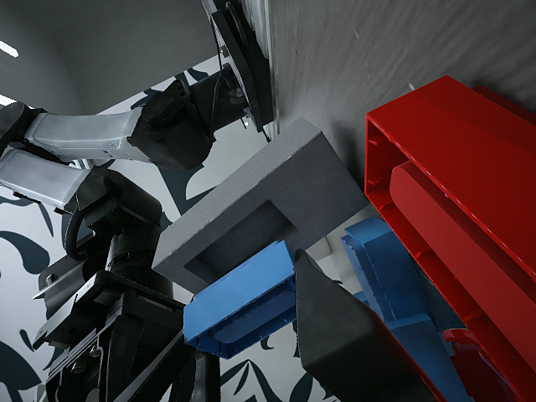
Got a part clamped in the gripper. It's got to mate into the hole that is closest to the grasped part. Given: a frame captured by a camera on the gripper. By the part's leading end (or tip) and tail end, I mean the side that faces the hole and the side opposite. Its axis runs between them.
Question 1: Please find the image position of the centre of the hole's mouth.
[243, 249]
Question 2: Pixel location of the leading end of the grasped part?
[248, 279]
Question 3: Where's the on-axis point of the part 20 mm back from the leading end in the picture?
[255, 313]
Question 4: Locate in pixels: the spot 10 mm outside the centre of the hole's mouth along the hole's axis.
[245, 261]
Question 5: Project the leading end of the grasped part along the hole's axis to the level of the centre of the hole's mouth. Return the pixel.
[244, 254]
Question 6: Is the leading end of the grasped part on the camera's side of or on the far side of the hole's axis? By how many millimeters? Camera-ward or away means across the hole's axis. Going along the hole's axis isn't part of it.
far side, 4.0 mm
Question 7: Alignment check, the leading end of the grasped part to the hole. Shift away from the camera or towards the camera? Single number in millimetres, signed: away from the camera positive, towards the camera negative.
-4.0
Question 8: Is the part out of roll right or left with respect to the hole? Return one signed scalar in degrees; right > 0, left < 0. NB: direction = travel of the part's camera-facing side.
1
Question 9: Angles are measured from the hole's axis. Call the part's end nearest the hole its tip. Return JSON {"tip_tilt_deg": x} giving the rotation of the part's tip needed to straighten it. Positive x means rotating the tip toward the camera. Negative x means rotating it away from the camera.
{"tip_tilt_deg": -6}
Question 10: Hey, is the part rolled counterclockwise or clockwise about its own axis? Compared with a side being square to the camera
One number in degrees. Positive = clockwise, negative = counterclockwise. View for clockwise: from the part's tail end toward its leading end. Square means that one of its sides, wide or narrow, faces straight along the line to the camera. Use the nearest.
-31
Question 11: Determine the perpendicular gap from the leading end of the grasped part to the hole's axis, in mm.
4.0 mm
